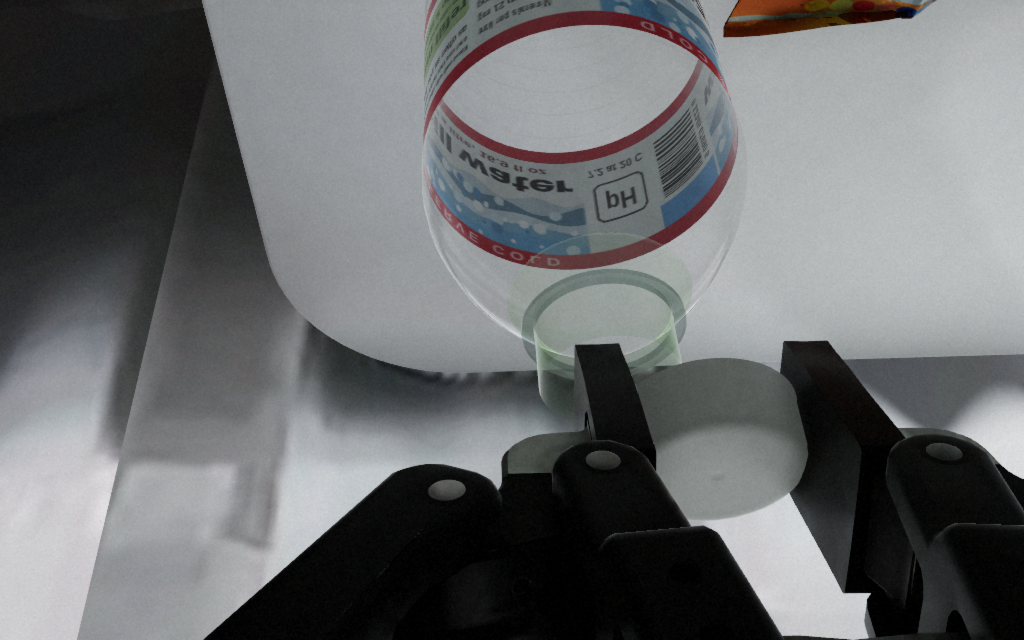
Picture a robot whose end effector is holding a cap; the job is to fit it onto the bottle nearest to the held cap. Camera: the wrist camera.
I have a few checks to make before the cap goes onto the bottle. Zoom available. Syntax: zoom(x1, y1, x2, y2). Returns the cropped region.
zoom(410, 80, 940, 610)
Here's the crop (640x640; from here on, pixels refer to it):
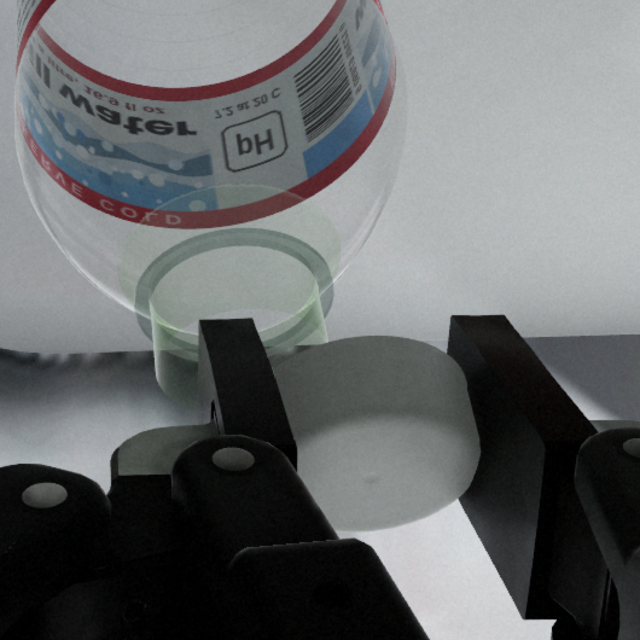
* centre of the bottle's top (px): (234, 303)
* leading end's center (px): (357, 404)
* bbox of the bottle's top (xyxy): [134, 235, 335, 364]
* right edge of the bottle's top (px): (334, 287)
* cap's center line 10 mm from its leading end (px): (369, 470)
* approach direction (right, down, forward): [-0.04, -0.75, 0.65]
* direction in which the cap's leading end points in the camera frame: [-0.03, -0.75, 0.66]

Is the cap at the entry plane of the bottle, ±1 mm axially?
no
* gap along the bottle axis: 22 mm
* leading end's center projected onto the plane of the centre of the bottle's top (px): (331, 272)

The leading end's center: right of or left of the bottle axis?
right

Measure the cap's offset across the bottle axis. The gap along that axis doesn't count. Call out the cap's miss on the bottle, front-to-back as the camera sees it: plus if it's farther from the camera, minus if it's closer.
-3 mm

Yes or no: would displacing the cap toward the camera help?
No
